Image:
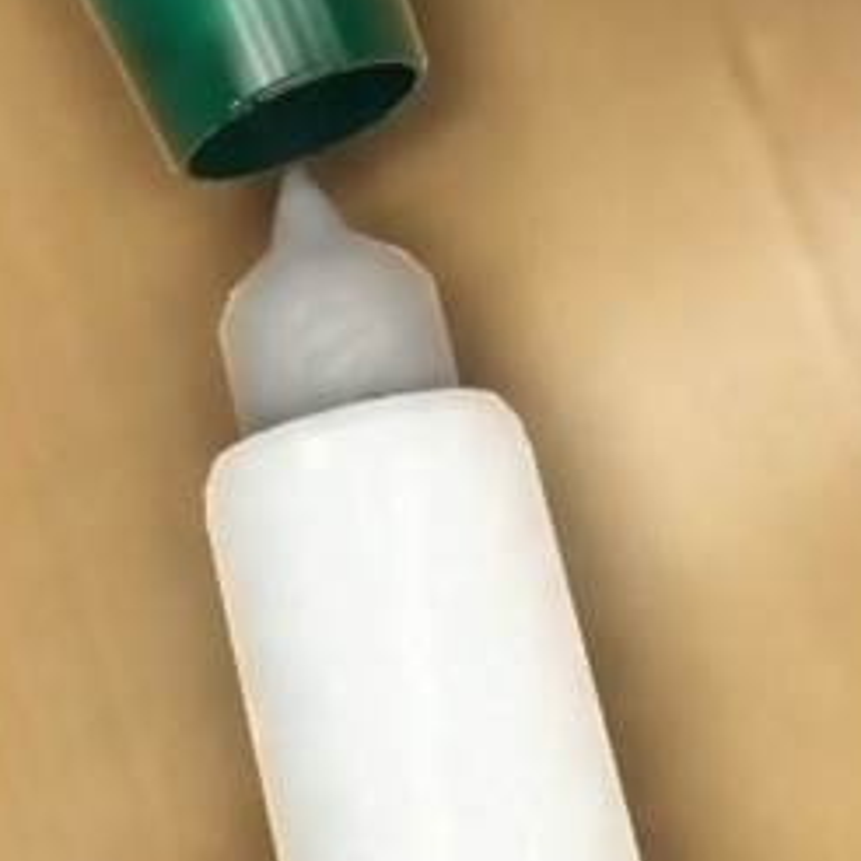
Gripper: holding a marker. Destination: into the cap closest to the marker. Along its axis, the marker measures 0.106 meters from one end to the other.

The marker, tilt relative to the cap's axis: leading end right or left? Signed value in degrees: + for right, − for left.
+9

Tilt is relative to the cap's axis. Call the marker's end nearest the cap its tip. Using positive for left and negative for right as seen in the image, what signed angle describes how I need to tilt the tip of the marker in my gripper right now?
9°

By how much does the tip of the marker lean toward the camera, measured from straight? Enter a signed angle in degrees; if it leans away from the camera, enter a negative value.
-4°

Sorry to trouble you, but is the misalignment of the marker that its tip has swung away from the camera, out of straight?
Yes

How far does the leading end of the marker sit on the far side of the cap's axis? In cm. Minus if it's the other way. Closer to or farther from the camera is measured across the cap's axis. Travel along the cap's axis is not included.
-0.22

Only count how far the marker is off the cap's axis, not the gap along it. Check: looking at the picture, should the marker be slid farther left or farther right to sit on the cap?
Farther right

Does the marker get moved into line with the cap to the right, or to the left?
right
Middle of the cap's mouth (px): [302, 123]
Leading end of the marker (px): [294, 173]
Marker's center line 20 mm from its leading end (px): [379, 527]
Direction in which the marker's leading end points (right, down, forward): [-0.22, -0.94, 0.24]
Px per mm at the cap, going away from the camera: 5.0
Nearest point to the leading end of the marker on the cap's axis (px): [323, 171]
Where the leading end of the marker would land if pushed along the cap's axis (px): [273, 123]
